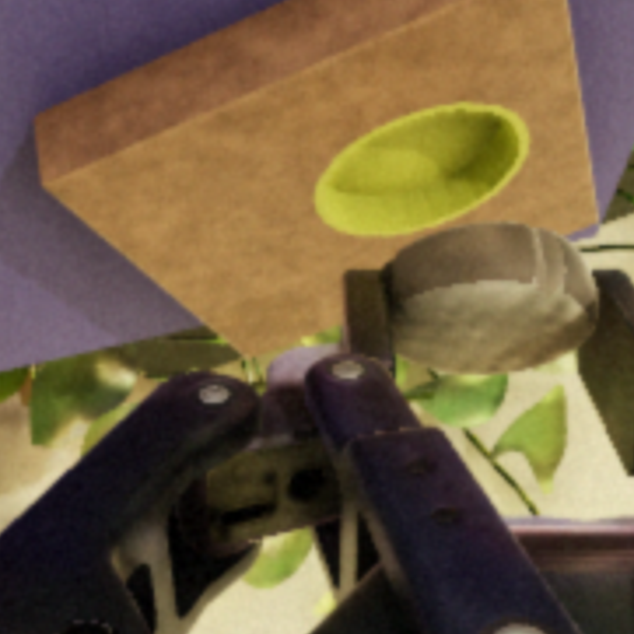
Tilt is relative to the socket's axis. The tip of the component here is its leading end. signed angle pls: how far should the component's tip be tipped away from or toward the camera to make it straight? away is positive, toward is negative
-8°
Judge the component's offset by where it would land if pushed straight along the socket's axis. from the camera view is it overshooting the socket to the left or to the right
to the right
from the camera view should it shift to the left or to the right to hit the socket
to the left
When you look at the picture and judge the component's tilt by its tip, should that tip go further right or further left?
The tip should go further left.
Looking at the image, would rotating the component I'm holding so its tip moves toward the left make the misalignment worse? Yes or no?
No
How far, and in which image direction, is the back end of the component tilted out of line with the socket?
12° to the left
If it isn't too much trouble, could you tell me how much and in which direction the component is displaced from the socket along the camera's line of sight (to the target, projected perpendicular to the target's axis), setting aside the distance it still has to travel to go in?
3.2 mm toward the camera
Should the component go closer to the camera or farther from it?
Farther
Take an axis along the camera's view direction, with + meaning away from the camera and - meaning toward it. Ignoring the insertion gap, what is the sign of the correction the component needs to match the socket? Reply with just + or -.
+
